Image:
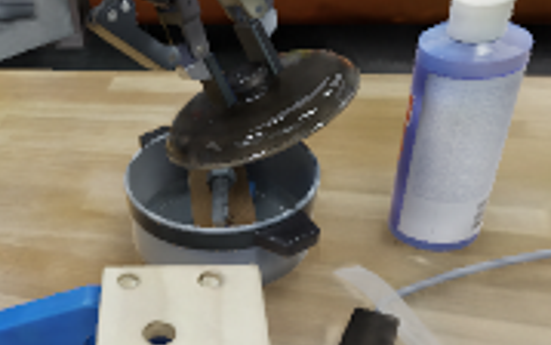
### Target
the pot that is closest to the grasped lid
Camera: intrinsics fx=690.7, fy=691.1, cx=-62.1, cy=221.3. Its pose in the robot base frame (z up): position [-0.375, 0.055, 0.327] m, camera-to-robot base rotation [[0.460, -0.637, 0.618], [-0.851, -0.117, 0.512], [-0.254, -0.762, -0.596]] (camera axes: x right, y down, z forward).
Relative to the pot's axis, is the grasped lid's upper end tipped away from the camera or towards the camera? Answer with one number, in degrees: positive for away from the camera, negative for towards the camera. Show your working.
If it were straight, the grasped lid would be seen about 58° from end-on
It's seen about 64° from end-on
Its upper end leans 64 - 58 = 6° away from the camera, so its lower end points towards the camera
So: 6

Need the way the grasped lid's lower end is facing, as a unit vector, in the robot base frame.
[-0.01, -0.37, -0.93]

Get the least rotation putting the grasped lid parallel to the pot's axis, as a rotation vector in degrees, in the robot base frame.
[22, -1, 0]

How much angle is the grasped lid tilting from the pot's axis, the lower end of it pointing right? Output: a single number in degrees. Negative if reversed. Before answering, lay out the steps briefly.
Lower end at [256, 113]
30 mm back along its center line: [239, 76]
If it were straight, that would be at [257, 73]
The difference has a component of 18.4 px left
At about 1.69 px/mm, that's 18.4 / 1.69 = 10.9 mm
Its upper end leans asin(10.9 / 30) = 21° that way, so its lower end points right
So: 21

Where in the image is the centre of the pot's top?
[217, 170]

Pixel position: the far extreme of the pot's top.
[219, 120]

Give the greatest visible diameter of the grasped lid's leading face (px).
209

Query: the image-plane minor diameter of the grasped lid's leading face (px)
82

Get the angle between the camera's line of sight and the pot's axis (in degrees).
54

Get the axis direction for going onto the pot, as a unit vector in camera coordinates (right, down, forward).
[0.25, 0.76, 0.60]

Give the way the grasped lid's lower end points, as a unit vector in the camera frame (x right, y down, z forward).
[0.55, 0.76, 0.35]

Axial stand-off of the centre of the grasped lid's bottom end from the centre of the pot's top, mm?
Unclear from this far: about 0 to 37 mm. A closer look would help.

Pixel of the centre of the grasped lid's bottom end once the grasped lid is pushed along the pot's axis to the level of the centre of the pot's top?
[255, 148]
